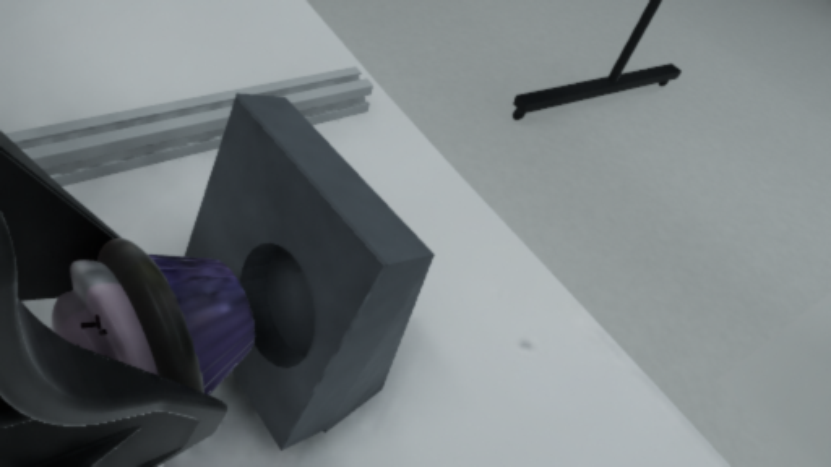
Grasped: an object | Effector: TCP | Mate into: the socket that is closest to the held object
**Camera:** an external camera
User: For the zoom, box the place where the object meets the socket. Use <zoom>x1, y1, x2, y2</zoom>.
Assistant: <zoom>50, 130, 360, 440</zoom>
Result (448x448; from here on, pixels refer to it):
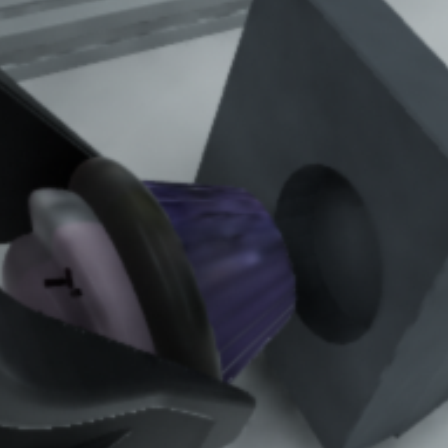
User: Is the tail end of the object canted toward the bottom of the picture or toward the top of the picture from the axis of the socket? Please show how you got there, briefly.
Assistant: Leading end at (264, 252)
30 mm back along its center line: (112, 312)
If it were straight, that would be at (114, 286)
The difference has a component of 24.4 px toward the bottom of the picture
At about 5.49 px/mm, that's 24.4 / 5.49 = 4.4 mm
Its tail end leans asin(4.4 / 30) = 8° that way, so its leading end points toward the top of the picture
Answer: down
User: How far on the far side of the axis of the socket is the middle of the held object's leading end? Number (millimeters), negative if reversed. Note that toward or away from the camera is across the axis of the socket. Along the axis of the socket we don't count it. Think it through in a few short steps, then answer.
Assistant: Leading end at (264, 252), socket at (324, 254)
Gap along the axis ≈ 16.3 mm
Pushed straight in, it lands at (329, 237)
Its miss has a component of 9.1 px nearer to the camera
Scale that way ≈ 2.56 px/mm
Offset = 9.1 / 2.56 = 3.6 mm
Answer: -3.6
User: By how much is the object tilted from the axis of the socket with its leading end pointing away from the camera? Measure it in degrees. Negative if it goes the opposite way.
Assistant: -11
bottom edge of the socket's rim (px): (344, 344)
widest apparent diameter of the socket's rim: 184 px
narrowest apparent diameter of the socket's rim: 105 px
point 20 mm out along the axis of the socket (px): (242, 274)
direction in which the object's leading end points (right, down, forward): [0.73, -0.29, 0.61]
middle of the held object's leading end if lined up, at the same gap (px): (259, 270)
